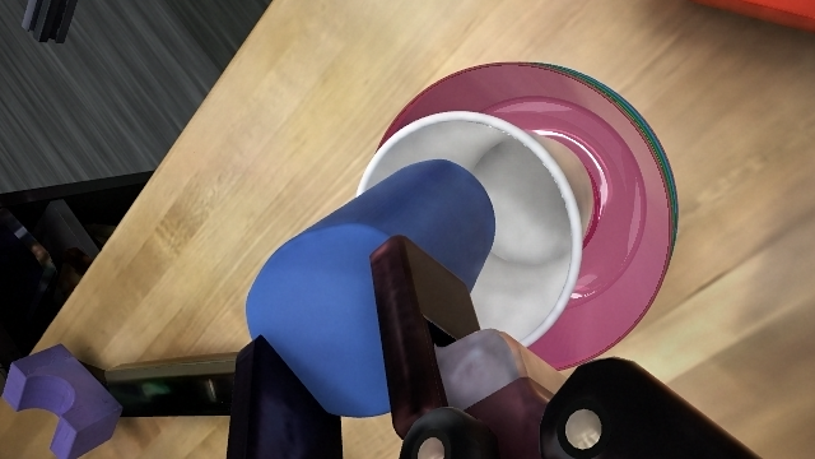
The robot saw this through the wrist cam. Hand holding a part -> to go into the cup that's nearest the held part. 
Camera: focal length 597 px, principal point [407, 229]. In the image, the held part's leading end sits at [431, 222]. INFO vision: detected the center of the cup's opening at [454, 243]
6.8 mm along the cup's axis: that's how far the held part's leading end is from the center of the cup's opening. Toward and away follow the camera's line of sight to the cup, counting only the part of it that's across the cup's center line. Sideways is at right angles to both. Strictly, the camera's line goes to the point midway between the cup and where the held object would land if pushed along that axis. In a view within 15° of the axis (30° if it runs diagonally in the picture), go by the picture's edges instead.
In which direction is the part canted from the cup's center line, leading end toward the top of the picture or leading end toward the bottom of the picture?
up
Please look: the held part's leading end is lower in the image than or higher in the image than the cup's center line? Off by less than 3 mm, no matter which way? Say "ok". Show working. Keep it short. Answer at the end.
Leading end at [431, 222], cup at [454, 243]
Gap along the axis ≈ 6.8 mm
Pushed straight in, it lands at [440, 218]
Its miss has a component of 28.4 px toward the top of the picture
Scale that way ≈ 3.18 px/mm
Offset = 28.4 / 3.18 = 8.9 mm
So: higher
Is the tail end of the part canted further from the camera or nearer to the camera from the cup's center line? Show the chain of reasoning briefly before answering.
Leading end at [431, 222]
50 mm back along its center line: [385, 276]
If it were straight, that would be at [344, 262]
The difference has a component of 28.0 px nearer to the camera
At about 3.62 px/mm, that's 28.0 / 3.62 = 7.7 mm
Its tail end leans asin(7.7 / 50) = 9° that way, so its leading end points further from the camera
So: nearer
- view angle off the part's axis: 19°
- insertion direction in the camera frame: [0.44, -0.19, 0.88]
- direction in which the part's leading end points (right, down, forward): [0.24, -0.26, 0.94]
